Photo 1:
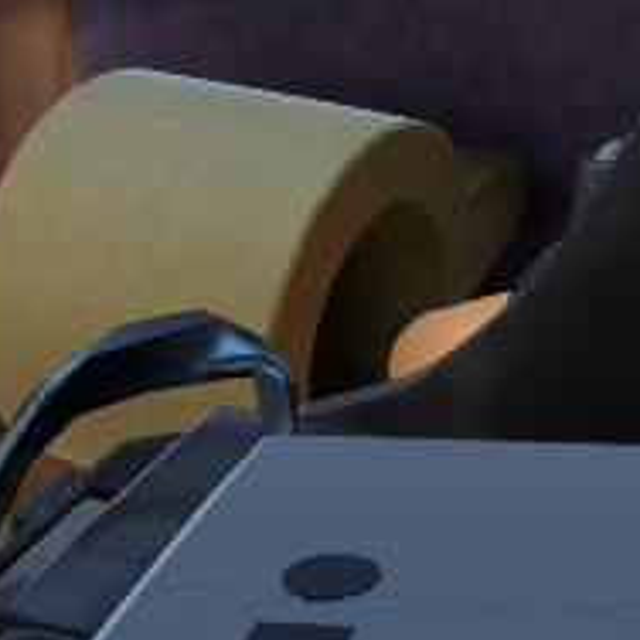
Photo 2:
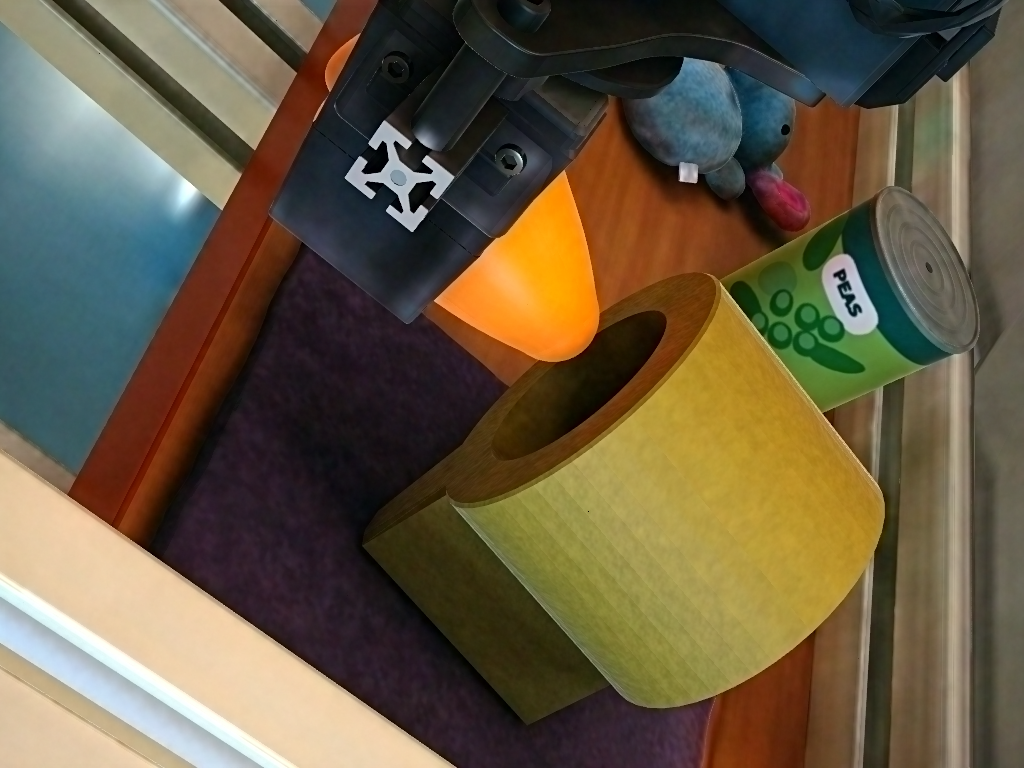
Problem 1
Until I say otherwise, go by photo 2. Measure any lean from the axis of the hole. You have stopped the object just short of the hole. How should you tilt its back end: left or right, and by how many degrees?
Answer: Left, 2.0°
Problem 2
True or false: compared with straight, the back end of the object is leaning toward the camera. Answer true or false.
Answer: true
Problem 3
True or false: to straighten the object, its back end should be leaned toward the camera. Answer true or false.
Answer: false
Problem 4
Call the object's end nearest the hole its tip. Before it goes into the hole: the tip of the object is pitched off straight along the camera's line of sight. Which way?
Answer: Away from the lens
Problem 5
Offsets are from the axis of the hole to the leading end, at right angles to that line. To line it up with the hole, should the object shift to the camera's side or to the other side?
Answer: the other side
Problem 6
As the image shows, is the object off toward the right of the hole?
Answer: Yes
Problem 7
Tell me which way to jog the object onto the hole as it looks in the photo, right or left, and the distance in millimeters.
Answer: Left, 3.7 millimeters
